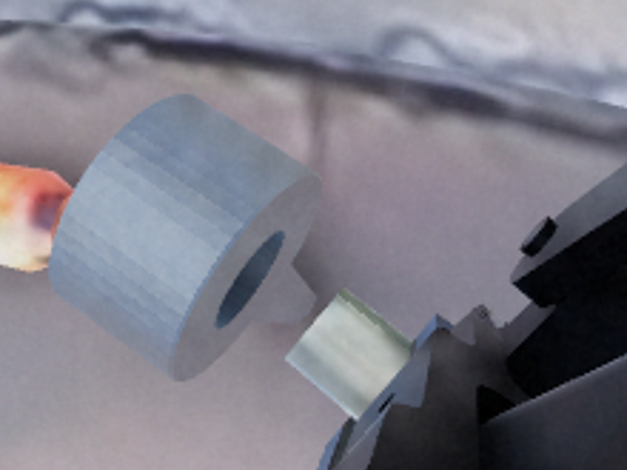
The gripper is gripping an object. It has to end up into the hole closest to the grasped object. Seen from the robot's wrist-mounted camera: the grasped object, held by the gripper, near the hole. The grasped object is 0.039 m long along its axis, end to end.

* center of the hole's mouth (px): [249, 280]
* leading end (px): [314, 322]
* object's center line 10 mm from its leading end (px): [358, 359]
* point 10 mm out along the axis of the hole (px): [295, 311]
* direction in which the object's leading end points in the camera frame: [-0.76, -0.64, -0.10]
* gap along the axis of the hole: 14.2 mm
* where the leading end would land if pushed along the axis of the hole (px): [248, 277]
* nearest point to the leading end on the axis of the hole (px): [314, 324]

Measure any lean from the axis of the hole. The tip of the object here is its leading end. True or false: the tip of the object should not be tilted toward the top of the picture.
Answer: True

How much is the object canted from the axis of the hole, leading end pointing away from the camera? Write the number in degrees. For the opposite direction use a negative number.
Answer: -8

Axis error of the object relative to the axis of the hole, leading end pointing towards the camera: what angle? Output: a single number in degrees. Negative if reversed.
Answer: 8
